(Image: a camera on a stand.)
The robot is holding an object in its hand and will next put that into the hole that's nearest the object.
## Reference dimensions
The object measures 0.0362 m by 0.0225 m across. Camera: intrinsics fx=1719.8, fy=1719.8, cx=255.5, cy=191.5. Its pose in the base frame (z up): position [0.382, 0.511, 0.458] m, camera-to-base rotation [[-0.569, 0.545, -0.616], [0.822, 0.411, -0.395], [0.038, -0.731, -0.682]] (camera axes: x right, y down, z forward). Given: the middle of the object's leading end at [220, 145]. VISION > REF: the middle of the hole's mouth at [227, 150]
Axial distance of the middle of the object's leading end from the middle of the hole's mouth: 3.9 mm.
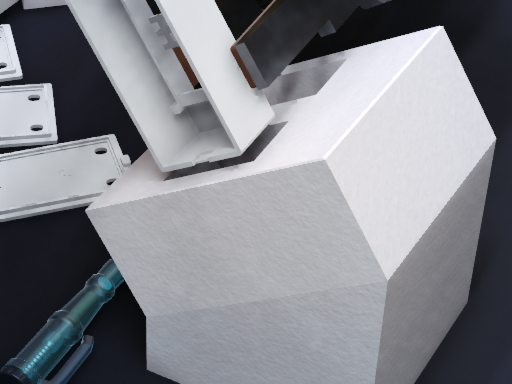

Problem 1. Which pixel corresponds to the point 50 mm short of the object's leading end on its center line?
[146, 9]
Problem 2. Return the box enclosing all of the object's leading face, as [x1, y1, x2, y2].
[161, 118, 280, 172]
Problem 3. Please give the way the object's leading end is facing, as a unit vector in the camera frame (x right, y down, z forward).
[0.45, 0.83, 0.31]
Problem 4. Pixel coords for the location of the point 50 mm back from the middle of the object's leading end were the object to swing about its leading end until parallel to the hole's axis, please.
[147, 9]
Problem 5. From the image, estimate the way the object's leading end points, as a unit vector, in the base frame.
[0.00, 0.59, -0.81]
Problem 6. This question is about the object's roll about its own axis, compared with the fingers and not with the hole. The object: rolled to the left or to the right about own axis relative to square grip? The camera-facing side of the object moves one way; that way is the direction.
Left
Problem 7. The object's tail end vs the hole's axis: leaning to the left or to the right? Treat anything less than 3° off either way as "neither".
neither
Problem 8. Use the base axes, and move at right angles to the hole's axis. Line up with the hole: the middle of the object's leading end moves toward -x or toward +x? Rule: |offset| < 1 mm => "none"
-x
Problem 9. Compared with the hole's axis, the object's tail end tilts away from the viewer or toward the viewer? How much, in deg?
Away, 1°
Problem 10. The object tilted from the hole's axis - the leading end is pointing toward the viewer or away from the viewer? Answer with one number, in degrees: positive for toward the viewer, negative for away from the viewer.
1
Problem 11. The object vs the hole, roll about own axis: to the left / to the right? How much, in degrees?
Left, 2°
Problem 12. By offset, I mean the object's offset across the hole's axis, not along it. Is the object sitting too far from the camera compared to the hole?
No
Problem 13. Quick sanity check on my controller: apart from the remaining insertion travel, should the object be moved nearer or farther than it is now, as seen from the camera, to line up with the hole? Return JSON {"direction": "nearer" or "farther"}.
{"direction": "farther"}
